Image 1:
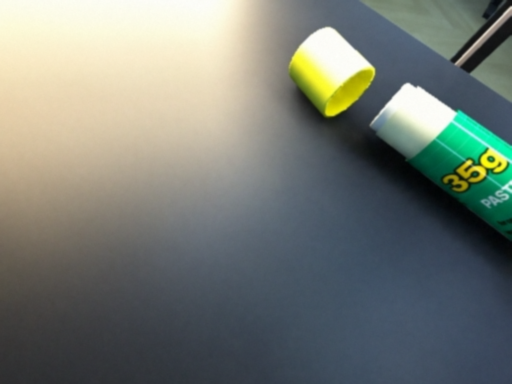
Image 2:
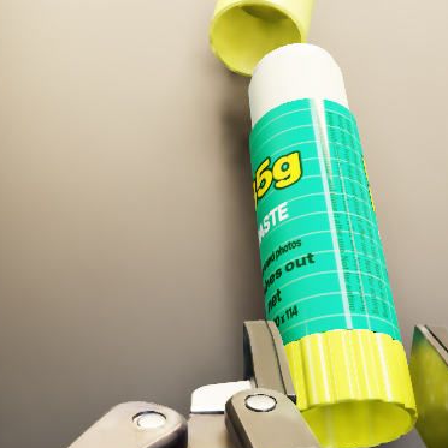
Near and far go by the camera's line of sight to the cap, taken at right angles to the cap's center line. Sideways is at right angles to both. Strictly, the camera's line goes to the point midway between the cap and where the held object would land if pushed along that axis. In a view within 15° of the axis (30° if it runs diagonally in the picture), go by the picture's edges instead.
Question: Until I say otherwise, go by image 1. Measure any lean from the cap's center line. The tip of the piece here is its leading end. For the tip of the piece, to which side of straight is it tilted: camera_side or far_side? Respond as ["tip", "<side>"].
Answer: ["tip", "camera_side"]
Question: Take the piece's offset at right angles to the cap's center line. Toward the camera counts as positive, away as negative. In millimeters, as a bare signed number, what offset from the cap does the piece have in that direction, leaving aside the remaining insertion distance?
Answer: -10
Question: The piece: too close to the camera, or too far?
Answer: Too far
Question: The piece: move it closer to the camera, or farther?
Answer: Closer
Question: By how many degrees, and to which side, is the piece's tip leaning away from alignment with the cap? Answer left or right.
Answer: 8 degrees, left
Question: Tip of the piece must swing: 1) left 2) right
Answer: 2
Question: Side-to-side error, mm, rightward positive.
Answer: 9 mm
